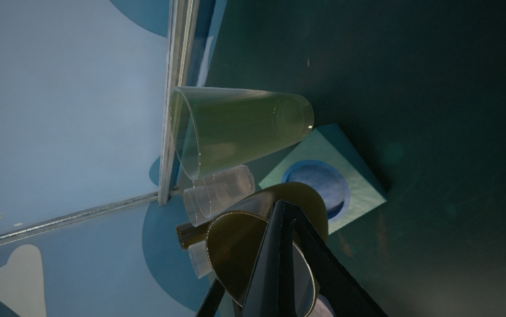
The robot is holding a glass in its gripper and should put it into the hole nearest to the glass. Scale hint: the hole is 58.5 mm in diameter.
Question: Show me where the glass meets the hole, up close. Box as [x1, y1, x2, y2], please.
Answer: [220, 110, 400, 290]
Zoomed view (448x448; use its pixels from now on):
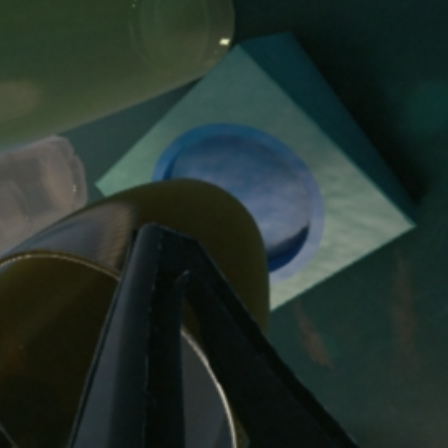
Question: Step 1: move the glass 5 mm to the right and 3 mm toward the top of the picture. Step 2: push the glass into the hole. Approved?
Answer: Yes. It's already straight, so go ahead.
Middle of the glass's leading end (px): (195, 240)
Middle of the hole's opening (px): (230, 207)
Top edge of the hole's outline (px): (235, 135)
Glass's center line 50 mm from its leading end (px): (136, 321)
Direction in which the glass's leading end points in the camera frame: [0.51, -0.26, 0.82]
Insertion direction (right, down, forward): [0.51, -0.23, 0.83]
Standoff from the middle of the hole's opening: 27 mm
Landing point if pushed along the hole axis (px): (218, 212)
